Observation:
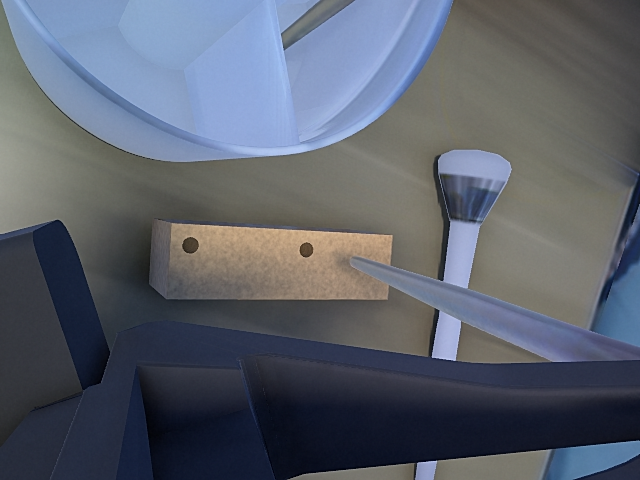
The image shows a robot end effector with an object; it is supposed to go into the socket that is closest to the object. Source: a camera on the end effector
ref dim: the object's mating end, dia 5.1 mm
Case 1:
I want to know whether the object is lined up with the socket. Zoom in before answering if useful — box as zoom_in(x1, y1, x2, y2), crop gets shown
zoom_in(270, 200, 400, 330)
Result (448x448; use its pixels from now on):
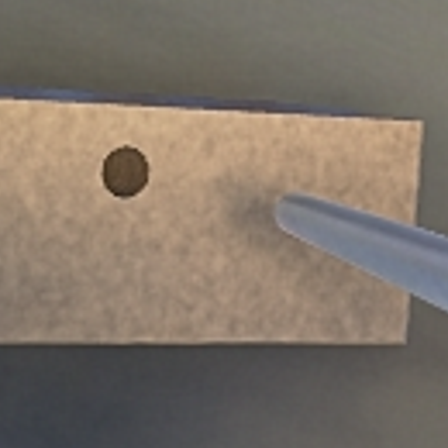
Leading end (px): [288, 210]
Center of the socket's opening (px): [125, 172]
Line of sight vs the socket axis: 24°
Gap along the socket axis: 33 mm
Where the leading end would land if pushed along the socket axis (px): [150, 179]
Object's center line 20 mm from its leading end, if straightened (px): [393, 234]
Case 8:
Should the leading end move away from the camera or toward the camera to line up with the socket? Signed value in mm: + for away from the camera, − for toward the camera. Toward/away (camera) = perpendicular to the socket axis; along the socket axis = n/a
-3
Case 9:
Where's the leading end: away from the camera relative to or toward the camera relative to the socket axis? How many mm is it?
Away, 3 mm
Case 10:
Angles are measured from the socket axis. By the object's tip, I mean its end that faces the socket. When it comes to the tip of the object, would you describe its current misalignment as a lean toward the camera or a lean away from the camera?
Away
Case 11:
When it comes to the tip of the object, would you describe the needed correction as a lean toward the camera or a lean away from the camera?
Toward
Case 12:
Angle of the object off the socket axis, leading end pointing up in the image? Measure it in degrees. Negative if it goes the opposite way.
3
